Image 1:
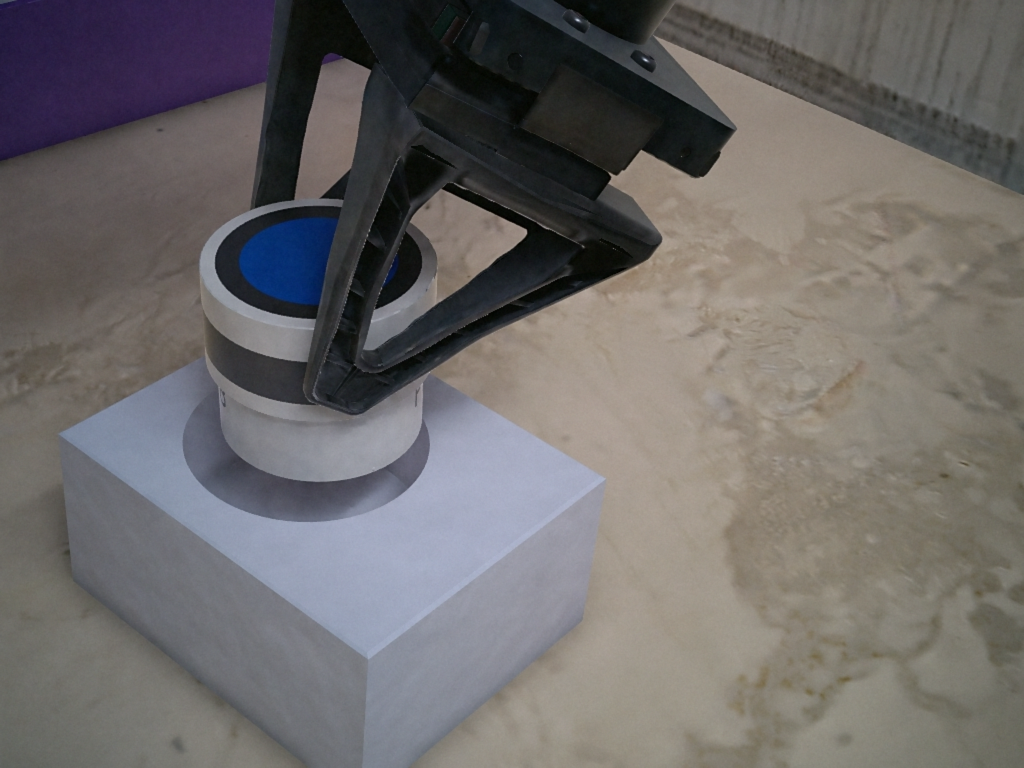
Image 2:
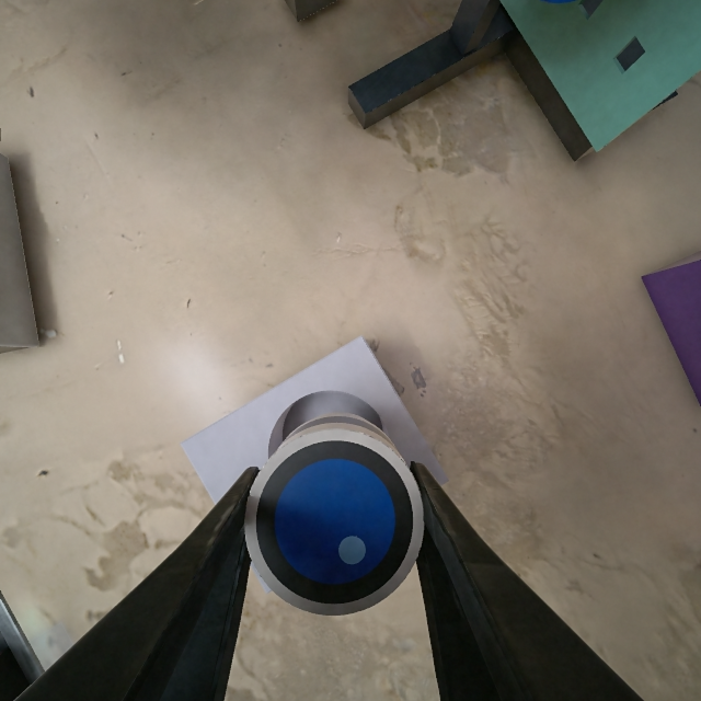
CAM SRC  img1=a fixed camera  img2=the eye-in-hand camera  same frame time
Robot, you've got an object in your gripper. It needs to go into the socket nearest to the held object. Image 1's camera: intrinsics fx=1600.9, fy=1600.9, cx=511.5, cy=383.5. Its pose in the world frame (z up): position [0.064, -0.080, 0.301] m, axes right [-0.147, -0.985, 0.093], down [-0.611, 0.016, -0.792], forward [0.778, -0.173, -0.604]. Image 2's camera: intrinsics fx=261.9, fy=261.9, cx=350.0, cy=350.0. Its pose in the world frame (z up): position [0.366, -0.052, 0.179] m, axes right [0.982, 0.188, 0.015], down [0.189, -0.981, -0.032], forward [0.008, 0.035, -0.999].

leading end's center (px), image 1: (322, 417)
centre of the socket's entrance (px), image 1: (307, 439)
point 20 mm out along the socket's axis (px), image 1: (308, 373)
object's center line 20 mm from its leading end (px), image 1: (320, 351)
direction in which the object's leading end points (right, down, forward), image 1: [-0.06, 0.79, 0.61]
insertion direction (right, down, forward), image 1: [-0.09, 0.79, 0.60]
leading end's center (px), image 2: (338, 464)
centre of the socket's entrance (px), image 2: (329, 452)
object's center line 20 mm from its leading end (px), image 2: (337, 482)
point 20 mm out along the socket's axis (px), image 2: (326, 469)
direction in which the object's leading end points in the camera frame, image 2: [-0.02, 0.07, 1.00]
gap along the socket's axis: 2.5 mm
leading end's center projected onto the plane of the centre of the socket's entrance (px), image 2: (338, 461)
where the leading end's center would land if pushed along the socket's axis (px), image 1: (321, 425)
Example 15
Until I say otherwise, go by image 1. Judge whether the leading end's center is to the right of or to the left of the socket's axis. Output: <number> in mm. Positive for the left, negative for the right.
-3.4
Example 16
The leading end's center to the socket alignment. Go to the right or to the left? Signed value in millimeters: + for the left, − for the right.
3.4
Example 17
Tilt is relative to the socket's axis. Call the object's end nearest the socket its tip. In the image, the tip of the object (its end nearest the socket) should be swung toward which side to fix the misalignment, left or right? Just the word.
left
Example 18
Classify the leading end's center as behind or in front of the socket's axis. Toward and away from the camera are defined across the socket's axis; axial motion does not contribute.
behind
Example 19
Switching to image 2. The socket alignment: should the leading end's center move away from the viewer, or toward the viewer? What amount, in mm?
4.1 mm toward
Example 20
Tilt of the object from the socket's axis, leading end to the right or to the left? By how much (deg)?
0.2° left
